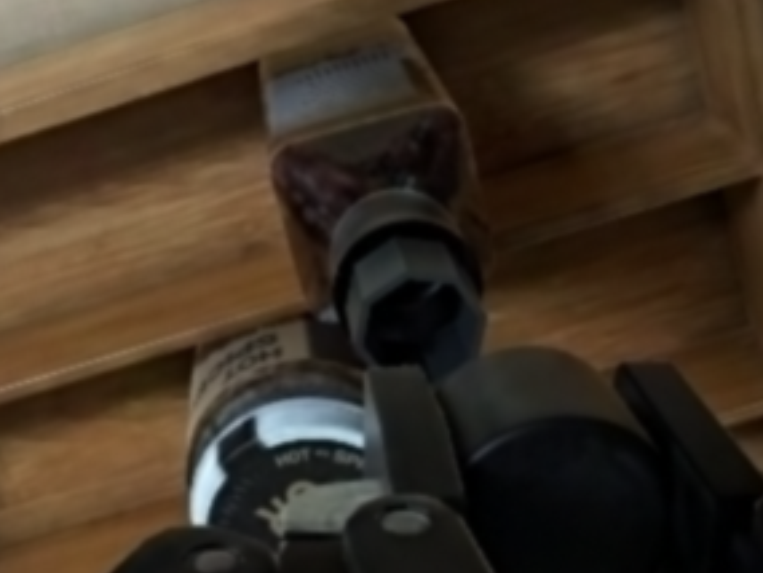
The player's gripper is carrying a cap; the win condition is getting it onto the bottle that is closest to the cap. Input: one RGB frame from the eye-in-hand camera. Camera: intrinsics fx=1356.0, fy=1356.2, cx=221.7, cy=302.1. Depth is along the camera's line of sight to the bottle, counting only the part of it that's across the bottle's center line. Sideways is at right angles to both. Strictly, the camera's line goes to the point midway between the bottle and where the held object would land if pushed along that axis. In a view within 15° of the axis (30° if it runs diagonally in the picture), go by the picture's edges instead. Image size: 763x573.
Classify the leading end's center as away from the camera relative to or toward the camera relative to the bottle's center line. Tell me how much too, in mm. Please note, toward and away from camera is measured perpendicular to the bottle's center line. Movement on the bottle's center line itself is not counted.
toward, 4.3 mm
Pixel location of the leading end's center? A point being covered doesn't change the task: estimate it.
[521, 440]
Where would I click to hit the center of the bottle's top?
[420, 332]
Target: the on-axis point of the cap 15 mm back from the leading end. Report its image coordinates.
[549, 501]
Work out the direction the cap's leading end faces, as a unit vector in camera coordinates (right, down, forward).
[-0.01, -0.38, 0.93]
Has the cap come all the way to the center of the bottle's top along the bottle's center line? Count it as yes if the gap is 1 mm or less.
no
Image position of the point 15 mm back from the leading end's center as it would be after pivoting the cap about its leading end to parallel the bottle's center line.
[548, 503]
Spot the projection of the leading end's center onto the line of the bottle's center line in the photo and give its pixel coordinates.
[472, 488]
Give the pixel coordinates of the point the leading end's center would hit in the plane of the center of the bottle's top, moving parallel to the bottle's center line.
[458, 292]
